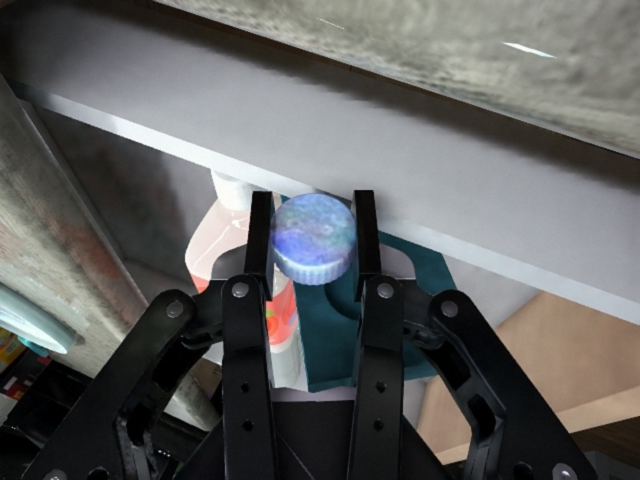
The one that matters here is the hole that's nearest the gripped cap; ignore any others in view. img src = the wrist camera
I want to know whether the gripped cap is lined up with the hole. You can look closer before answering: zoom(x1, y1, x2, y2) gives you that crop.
zoom(90, 110, 420, 440)
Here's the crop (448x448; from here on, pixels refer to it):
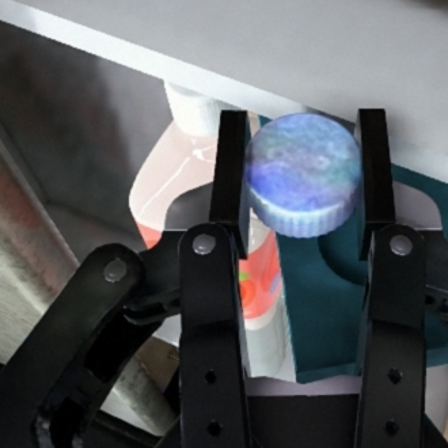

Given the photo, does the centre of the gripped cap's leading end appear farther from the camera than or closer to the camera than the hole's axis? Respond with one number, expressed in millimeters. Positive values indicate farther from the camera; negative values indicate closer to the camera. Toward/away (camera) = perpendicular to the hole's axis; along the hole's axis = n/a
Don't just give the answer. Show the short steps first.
Leading end at (303, 186), hole at (370, 237)
Gap along the axis ≈ 23.9 mm
Pushed straight in, it lands at (305, 229)
Its miss has a component of 4.3 px farther from the camera
Scale that way ≈ 2.67 px/mm
Offset = 4.3 / 2.67 = 1.6 mm
So: 1.6

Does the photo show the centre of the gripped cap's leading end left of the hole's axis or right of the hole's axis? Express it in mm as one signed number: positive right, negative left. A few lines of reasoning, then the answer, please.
Leading end at (303, 186), hole at (370, 237)
Gap along the axis ≈ 23.9 mm
Pushed straight in, it lands at (305, 229)
Its miss has a component of 66.0 px left
Scale that way ≈ 3.09 px/mm
Offset = 66.0 / 3.09 = 21.4 mm
So: -21.4

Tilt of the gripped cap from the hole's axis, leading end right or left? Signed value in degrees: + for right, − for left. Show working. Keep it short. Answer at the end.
Leading end at (303, 186)
10 mm back along its center line: (303, 168)
If it were straight, that would be at (302, 164)
The difference has a component of 1.2 px right
At about 3.65 px/mm, that's 1.2 / 3.65 = 0.3 mm
Its tail end leans asin(0.3 / 10) = 2° that way, so its leading end points left
So: -2

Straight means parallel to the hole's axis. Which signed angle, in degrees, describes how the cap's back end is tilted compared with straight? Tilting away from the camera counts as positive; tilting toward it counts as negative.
-7°

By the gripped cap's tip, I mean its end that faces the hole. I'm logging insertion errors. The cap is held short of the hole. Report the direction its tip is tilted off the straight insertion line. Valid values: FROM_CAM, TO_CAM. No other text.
FROM_CAM
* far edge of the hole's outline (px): (371, 193)
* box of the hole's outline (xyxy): [317, 193, 424, 286]
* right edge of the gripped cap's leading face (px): (360, 190)
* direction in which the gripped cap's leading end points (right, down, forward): [-0.01, 0.50, 0.87]
